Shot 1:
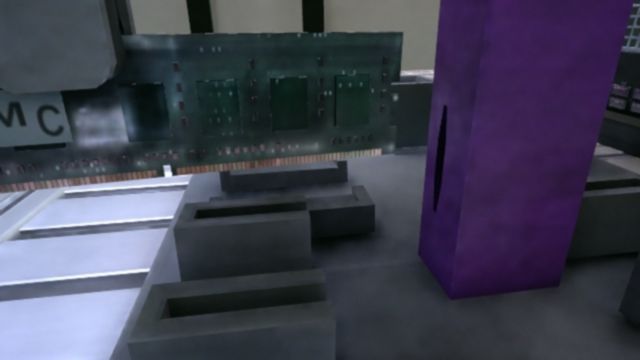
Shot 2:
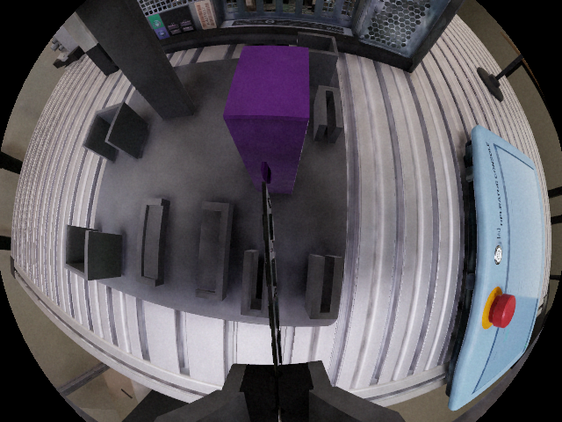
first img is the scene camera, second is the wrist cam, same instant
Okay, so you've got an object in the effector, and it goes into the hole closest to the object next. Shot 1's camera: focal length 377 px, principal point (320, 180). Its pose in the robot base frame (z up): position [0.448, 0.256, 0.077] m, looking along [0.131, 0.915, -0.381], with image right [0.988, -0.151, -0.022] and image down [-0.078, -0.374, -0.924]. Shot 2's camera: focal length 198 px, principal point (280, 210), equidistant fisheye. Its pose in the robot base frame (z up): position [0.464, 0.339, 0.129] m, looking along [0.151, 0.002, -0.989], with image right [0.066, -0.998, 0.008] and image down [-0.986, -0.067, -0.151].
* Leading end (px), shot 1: (397, 95)
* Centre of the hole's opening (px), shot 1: (439, 161)
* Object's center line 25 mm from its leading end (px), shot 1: (297, 101)
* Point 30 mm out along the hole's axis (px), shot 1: (331, 169)
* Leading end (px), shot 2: (267, 194)
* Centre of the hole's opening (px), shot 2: (266, 174)
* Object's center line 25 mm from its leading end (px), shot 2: (271, 265)
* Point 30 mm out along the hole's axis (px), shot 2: (261, 239)
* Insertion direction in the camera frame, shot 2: [0.07, -0.99, 0.15]
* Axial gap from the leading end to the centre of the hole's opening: 13.9 mm
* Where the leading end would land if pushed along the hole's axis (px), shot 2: (270, 158)
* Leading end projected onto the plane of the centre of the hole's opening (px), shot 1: (451, 93)
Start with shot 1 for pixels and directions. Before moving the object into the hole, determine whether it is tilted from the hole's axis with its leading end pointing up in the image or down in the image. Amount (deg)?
1.2 degrees up
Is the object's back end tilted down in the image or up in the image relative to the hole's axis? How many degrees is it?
1.2 degrees down
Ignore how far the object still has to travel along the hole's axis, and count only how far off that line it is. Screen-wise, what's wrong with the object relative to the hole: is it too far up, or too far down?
It's too far up on the screen.
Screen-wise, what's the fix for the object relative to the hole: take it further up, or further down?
Take it further down on the screen.
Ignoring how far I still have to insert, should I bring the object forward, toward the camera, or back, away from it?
I should bring it back.
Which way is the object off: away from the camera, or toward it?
toward
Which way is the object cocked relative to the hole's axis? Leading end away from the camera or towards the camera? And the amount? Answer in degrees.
7.8 degrees away
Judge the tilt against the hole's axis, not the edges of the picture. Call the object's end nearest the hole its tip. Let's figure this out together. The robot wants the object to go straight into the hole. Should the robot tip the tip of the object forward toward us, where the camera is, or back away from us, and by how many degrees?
Forward toward us, 7.8 degrees.
